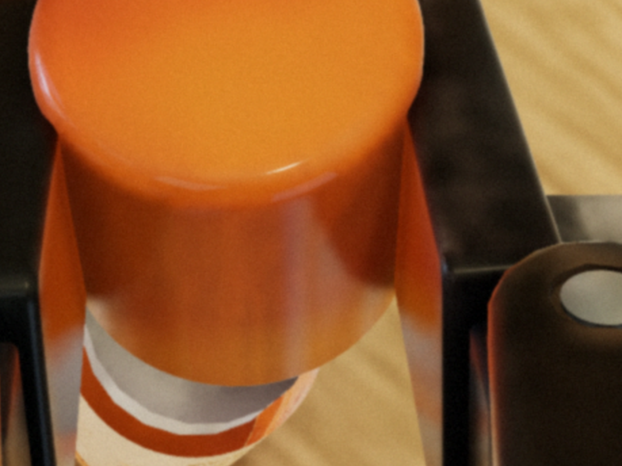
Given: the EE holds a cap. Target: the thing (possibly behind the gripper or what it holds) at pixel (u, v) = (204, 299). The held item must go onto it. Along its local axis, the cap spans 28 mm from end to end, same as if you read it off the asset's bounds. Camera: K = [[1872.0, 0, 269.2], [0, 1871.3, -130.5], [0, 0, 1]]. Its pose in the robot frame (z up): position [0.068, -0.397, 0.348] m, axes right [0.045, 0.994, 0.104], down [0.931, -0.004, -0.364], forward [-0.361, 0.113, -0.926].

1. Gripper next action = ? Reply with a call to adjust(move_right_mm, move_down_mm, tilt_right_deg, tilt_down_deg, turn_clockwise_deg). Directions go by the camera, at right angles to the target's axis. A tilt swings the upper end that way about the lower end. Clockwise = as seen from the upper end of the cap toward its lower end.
adjust(-0.9, 2.2, 7, 18, 0)
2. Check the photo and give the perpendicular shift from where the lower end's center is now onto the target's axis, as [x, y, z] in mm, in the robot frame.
[2.1, -1.0, 0.0]
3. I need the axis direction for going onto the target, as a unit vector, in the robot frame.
[0.00, 0.00, -1.00]
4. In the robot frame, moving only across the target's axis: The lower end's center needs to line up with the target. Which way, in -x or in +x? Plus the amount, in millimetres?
2.1 mm +x
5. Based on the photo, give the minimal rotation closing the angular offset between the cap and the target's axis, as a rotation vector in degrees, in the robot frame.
[-6, 18, 0]
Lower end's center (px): (239, 224)
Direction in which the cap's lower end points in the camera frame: [0.01, 0.63, 0.78]
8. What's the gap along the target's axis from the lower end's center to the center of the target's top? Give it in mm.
Can't tell exactly when looking along the axis: about 21 to 39 mm. A side view would help.
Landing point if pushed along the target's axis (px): (215, 274)
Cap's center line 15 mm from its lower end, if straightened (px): (258, 184)
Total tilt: 19°
